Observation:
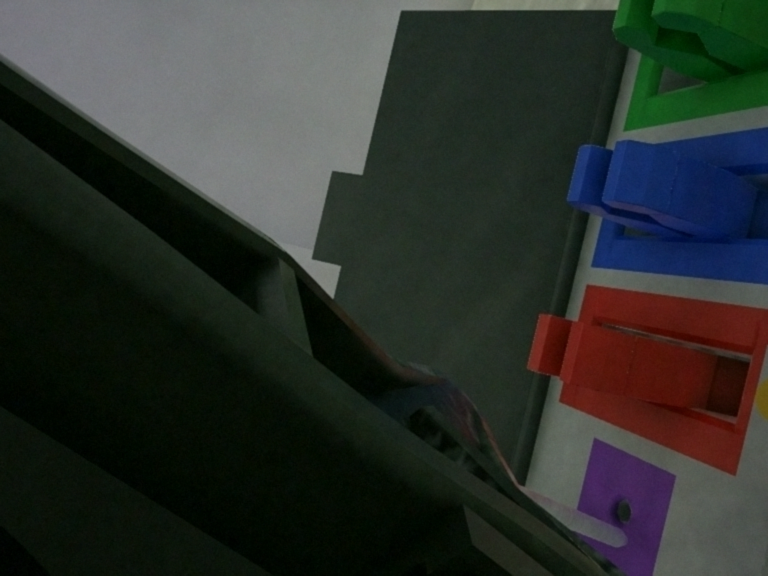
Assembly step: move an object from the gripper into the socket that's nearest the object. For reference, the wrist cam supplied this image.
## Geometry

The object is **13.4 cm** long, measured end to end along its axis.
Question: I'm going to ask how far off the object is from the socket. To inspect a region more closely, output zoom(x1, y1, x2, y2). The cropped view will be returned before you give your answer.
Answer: zoom(530, 346, 760, 576)
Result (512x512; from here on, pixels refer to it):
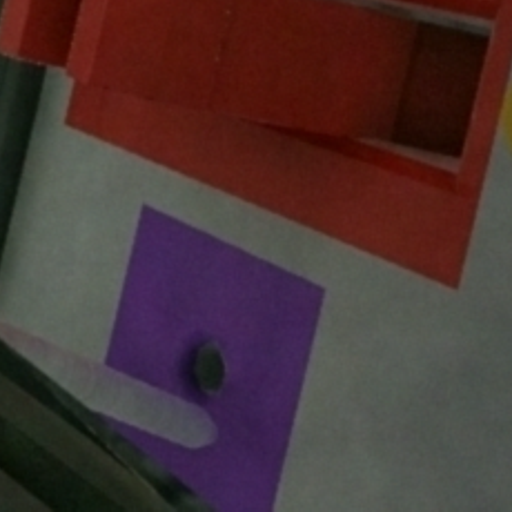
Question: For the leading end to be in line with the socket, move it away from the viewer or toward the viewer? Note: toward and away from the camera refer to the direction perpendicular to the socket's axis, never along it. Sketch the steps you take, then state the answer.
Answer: Leading end at (208, 433), socket at (196, 367)
Gap along the axis ≈ 5.5 mm
Pushed straight in, it lands at (242, 436)
Its miss has a component of 44.2 px toward the viewer
Scale that way ≈ 5.77 px/mm
Offset = 44.2 / 5.77 = 7.7 mm
Answer: Away
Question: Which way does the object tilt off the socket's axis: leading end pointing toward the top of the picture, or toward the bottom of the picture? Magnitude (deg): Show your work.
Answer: Leading end at (208, 433)
30 mm back along its center line: (82, 380)
If it were straight, that would be at (10, 415)
The difference has a component of 43.0 px toward the top of the picture
At about 9.24 px/mm, that's 43.0 / 9.24 = 4.7 mm
Its rear end leans asin(4.7 / 30) = 9° that way, so its leading end points toward the bottom of the picture
Answer: 9° down
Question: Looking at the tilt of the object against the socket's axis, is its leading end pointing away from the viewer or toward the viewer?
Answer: Away
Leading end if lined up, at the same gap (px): (164, 364)
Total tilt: 22°
